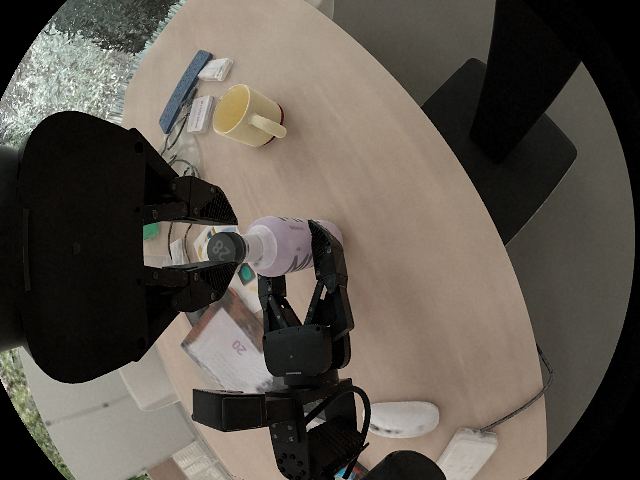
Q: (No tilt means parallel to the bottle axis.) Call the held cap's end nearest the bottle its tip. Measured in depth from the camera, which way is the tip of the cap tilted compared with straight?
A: Away from the camera
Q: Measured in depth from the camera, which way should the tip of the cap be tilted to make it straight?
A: Toward the camera
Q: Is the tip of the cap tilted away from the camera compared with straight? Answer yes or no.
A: yes
